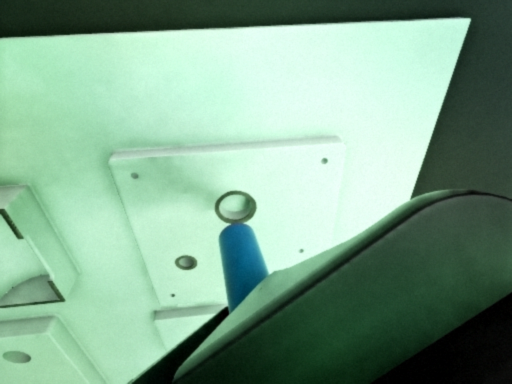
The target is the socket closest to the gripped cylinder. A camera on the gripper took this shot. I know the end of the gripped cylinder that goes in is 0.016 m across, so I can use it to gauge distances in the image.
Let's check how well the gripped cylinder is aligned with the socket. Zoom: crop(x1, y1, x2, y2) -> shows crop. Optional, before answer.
crop(100, 110, 340, 350)
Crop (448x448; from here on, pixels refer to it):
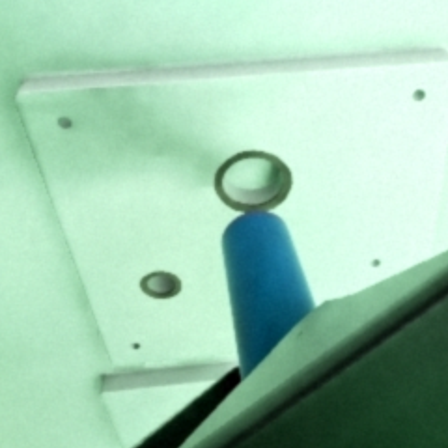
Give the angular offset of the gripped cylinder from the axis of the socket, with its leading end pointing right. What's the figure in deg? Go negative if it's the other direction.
-6
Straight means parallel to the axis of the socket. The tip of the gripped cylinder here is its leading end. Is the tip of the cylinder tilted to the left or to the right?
The tip is tilted to the left.
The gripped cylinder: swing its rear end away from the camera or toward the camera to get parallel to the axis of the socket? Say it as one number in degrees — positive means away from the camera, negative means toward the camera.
9
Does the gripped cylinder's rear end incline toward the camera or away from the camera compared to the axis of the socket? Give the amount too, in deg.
toward, 9°
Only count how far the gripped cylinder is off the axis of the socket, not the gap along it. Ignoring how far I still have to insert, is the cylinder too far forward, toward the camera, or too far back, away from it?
It's too far forward.
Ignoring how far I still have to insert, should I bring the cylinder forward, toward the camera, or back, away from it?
I should bring it back.
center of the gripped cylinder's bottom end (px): (255, 239)
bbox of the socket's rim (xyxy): [222, 158, 283, 206]
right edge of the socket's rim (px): (283, 180)
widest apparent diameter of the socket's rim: 62 px
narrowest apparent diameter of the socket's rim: 48 px
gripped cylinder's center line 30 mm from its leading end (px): (279, 331)
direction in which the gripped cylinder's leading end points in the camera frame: [-0.20, -0.42, 0.89]
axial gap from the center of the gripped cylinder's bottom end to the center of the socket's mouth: 28.1 mm
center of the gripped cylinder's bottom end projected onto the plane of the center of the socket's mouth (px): (250, 168)
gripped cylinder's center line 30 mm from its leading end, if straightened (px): (263, 351)
